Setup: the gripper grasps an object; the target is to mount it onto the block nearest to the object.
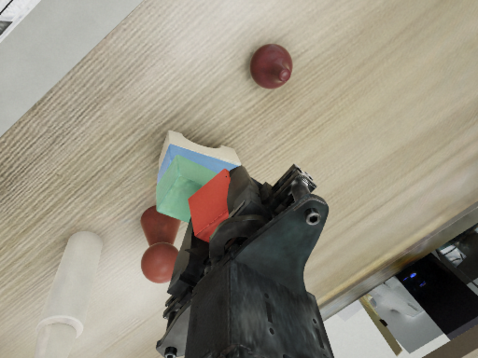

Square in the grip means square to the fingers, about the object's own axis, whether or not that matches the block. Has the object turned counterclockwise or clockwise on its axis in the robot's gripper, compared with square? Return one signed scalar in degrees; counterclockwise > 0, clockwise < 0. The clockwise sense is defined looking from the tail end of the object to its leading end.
-9
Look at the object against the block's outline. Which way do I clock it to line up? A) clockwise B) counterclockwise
B
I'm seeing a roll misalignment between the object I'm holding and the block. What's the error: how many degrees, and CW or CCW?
11° CW
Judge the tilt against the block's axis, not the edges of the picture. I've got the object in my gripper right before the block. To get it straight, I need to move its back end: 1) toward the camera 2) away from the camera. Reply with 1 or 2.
1
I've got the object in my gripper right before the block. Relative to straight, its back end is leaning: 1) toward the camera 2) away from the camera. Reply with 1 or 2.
2
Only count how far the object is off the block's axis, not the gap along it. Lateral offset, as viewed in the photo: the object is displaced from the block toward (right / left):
Right
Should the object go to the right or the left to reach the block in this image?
The left
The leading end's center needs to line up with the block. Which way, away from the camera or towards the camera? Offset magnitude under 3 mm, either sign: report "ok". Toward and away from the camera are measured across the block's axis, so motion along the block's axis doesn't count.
Away
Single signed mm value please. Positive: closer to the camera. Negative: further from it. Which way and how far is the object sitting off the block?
12
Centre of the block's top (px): [208, 210]
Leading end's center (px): [222, 194]
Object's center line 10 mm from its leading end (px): [226, 205]
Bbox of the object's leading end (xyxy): [187, 166, 255, 219]
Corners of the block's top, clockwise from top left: [179, 174], [256, 209], [232, 240], [155, 211]
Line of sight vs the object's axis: 42 degrees
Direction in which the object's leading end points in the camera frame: [-0.25, -0.59, 0.76]
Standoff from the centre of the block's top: 5 mm
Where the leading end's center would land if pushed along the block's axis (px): [220, 190]
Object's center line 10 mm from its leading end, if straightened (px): [225, 204]
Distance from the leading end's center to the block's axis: 17 mm
